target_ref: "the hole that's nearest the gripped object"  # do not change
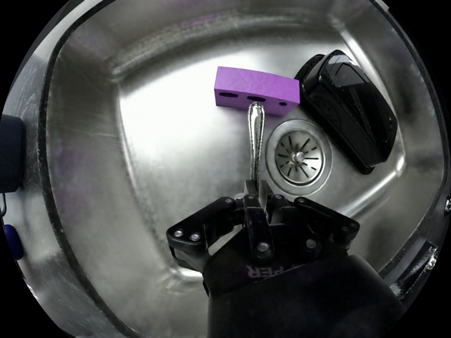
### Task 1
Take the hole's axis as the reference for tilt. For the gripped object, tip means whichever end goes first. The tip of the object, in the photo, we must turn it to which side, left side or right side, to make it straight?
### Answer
right
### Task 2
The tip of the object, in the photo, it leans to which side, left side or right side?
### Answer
left
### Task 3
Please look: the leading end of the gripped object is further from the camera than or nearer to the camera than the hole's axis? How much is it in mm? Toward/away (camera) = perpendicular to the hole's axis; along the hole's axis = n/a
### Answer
Can't tell exactly from this view: somewhere between 4.0 mm nearer and 8.0 mm further. I'd look again from closer, or from another side.
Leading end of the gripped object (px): x=256, y=102
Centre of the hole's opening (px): x=256, y=98
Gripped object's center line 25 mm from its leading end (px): x=256, y=122
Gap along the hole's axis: 4.6 mm
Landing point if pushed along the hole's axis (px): x=256, y=98
